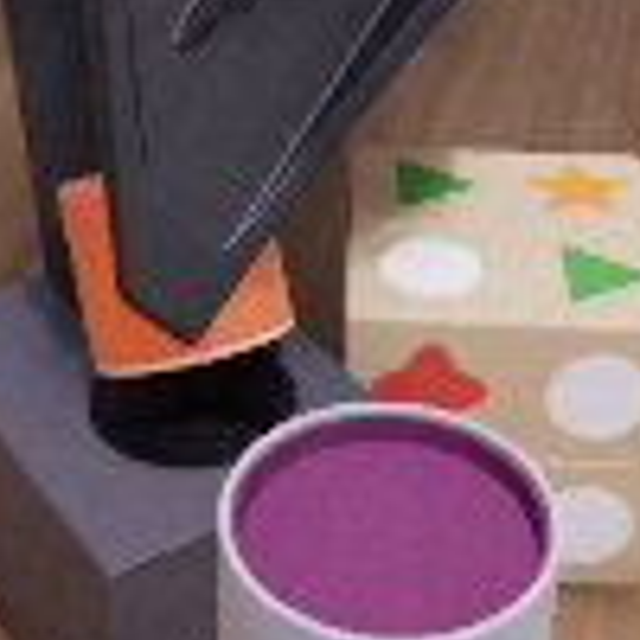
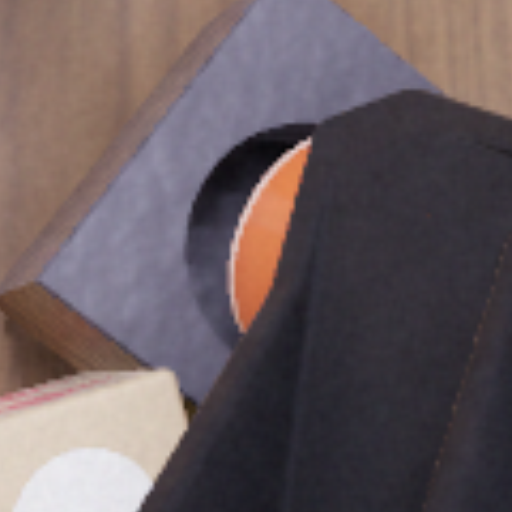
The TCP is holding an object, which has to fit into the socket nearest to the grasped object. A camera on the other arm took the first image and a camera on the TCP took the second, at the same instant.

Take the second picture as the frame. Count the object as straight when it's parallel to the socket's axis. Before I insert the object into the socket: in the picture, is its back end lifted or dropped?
Dropped

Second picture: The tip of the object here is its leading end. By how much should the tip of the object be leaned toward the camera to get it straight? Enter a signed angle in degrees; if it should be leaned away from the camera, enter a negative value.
-16.6°

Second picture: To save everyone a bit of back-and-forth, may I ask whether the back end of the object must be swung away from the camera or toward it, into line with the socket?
Toward

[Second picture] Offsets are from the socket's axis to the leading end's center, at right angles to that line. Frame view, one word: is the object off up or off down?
down
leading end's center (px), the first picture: (195, 345)
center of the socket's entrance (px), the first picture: (193, 398)
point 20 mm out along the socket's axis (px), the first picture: (191, 276)
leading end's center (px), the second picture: (332, 251)
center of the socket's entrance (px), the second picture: (310, 249)
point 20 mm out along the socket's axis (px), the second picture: (369, 233)
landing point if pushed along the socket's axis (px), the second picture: (309, 256)
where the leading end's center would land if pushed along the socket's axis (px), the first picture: (196, 394)

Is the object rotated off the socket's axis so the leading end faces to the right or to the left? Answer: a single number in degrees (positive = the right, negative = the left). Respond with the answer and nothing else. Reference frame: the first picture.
11.4

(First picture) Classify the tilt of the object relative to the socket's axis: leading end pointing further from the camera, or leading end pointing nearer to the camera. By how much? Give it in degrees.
nearer, 26.7°

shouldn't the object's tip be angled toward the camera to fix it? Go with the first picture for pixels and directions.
no
